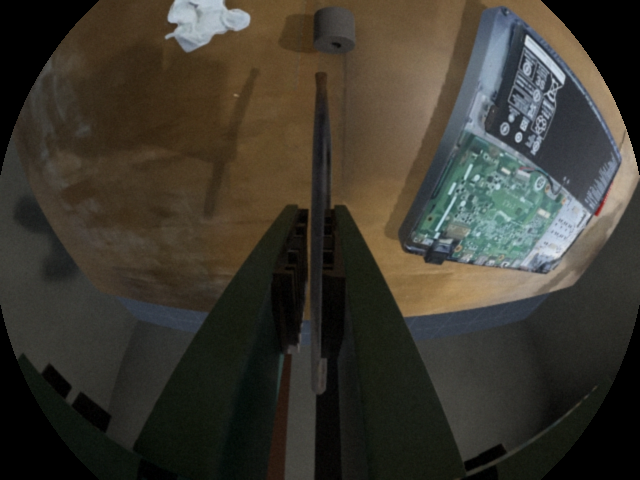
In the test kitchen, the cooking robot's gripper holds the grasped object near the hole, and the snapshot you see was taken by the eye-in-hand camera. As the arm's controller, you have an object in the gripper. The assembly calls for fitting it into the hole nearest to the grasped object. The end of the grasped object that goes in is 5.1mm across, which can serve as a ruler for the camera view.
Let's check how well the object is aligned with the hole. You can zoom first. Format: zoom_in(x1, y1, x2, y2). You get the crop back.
zoom_in(230, 0, 430, 200)
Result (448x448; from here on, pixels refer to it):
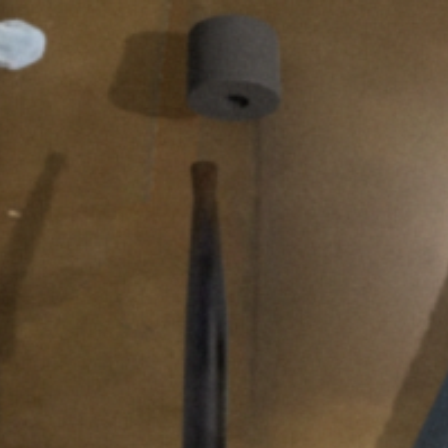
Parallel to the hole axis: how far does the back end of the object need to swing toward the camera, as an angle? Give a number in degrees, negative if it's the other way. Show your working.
If it were straight, the object would be seen about 67° from end-on
It's seen about 57° from end-on
Its back end leans 67 - 57 = 10° toward the camera, so its leading end points away from the camera
Answer: -10
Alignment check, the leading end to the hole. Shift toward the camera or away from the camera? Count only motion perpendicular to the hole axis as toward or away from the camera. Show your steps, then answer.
Leading end at [204, 167], hole at [233, 102]
Gap along the axis ≈ 25.6 mm
Pushed straight in, it lands at [204, 59]
Its miss has a component of 42.8 px toward the camera
Scale that way ≈ 2.31 px/mm
Offset = 42.8 / 2.31 = 18.5 mm
Answer: Away
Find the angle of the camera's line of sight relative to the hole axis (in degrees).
60°
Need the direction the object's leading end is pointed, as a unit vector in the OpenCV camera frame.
[0.01, -0.99, -0.16]
